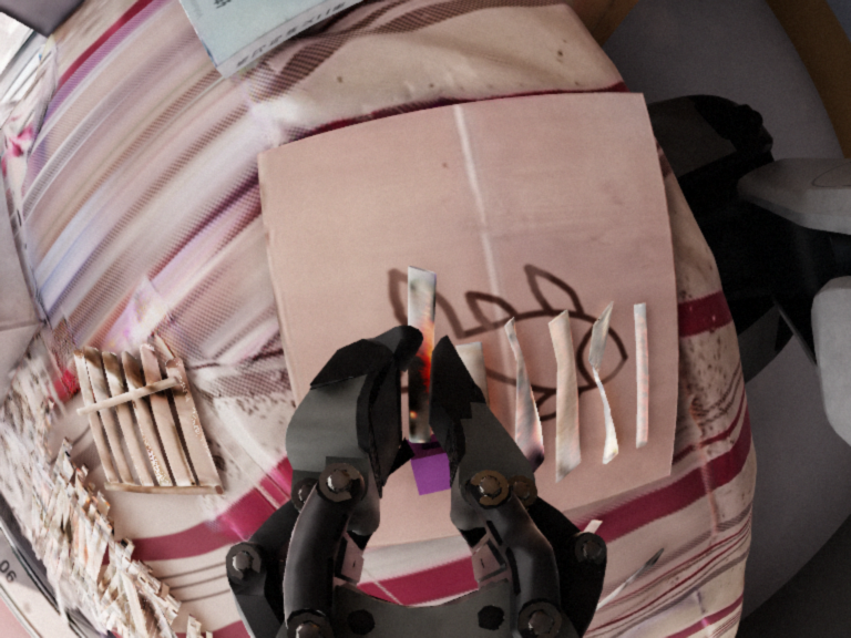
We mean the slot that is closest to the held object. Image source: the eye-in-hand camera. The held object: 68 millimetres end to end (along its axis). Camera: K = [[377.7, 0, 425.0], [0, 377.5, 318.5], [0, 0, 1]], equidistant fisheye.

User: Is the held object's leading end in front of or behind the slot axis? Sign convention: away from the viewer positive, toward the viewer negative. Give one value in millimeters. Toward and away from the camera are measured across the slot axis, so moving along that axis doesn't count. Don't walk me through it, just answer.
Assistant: 1.6

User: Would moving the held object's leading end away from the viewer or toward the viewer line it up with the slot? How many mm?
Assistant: 1.6 mm toward

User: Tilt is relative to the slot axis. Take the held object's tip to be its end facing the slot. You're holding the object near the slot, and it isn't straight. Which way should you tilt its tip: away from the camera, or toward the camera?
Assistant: away

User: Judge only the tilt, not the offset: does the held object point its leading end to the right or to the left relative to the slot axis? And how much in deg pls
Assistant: 10 deg left

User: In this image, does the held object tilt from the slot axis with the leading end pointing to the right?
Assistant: No

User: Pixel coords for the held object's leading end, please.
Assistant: (420, 441)

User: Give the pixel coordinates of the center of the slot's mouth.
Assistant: (431, 445)

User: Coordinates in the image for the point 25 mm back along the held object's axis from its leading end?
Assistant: (421, 387)

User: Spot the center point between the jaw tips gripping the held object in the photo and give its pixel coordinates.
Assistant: (420, 352)

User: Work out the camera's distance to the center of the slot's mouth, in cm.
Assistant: 14.8 cm

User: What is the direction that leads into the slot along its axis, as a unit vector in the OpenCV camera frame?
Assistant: [0.14, 0.88, 0.46]

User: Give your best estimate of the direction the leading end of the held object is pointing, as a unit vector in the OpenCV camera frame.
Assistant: [-0.02, 0.92, 0.38]

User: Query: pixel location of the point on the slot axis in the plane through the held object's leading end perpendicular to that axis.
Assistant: (431, 442)

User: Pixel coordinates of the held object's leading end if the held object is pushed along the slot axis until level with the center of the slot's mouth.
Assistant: (420, 444)
